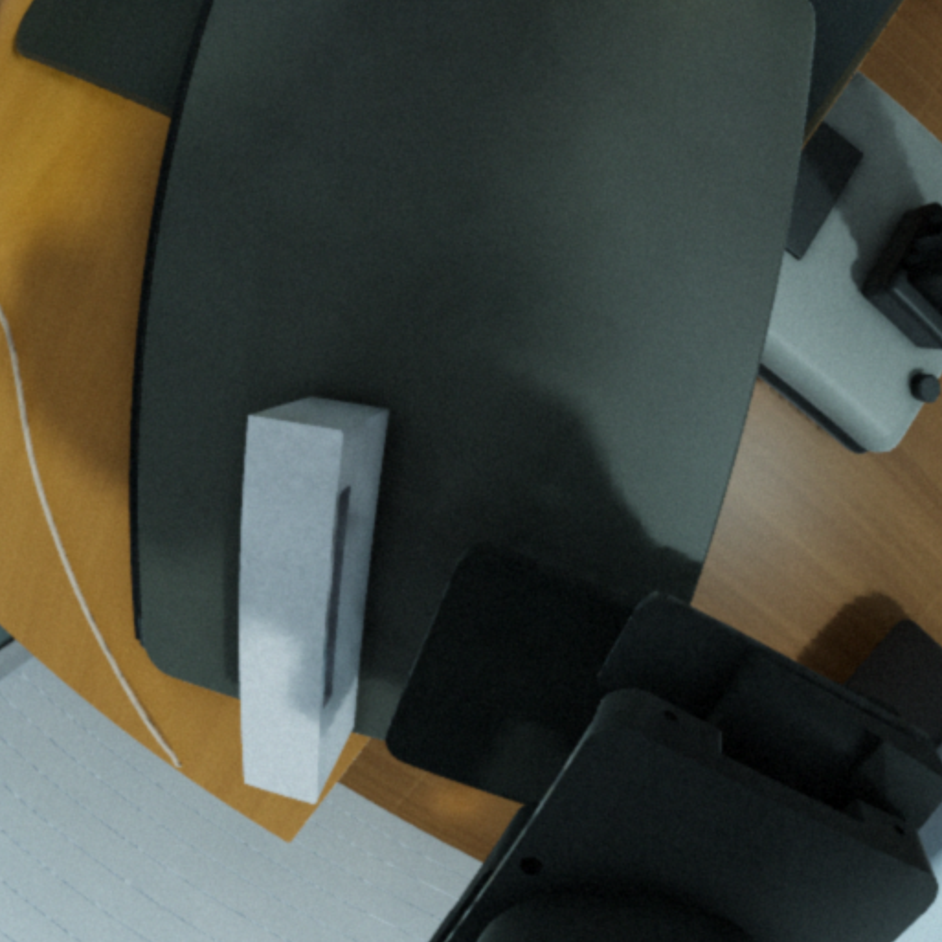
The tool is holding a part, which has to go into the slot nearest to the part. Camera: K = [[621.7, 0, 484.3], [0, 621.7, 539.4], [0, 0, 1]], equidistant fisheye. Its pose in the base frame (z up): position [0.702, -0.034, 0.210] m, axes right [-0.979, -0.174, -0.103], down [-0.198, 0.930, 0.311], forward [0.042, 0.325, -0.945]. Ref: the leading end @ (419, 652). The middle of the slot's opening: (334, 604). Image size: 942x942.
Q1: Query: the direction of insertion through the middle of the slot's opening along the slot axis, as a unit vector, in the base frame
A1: [1.00, 0.00, 0.00]
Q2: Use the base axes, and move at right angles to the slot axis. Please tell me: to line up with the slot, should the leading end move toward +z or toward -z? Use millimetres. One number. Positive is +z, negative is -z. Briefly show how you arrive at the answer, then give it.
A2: Move toward the bottom of the picture ≈ -8.3 mm, along [0.00, 0.87, 0.49]
Move away from the viewer ≈ 14.6 mm, along [0.00, 0.49, -0.87]
z: -8.3 × 0.49 + 14.6 × -0.87 = -16.8 mm
Answer: -16.8
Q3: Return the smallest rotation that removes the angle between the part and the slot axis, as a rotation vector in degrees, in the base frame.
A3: [0, 2, 12]
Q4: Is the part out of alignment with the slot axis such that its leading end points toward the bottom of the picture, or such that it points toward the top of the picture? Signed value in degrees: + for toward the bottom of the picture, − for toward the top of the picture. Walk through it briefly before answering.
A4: Leading end at (419, 652)
50 mm back along its center line: (578, 711)
If it were straight, that would be at (591, 686)
The difference has a component of 28.3 px toward the bottom of the picture
At about 3.42 px/mm, that's 28.3 / 3.42 = 8.3 mm
Its back end leans asin(8.3 / 50) = 10° that way, so its leading end points toward the top of the picture
Answer: -10
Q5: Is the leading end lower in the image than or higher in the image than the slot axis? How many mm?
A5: lower, 8.3 mm
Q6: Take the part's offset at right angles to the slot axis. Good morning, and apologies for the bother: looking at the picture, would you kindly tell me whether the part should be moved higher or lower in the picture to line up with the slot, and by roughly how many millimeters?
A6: Higher, by 8.3 mm
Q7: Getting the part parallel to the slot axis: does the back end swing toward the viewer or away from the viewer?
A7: toward
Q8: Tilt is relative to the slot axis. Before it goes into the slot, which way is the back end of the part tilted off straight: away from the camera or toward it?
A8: The back end is tilted 8° away from the camera.
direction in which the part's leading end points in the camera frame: [-0.92, -0.38, -0.07]
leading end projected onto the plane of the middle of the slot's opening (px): (316, 628)
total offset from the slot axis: 16.8 mm
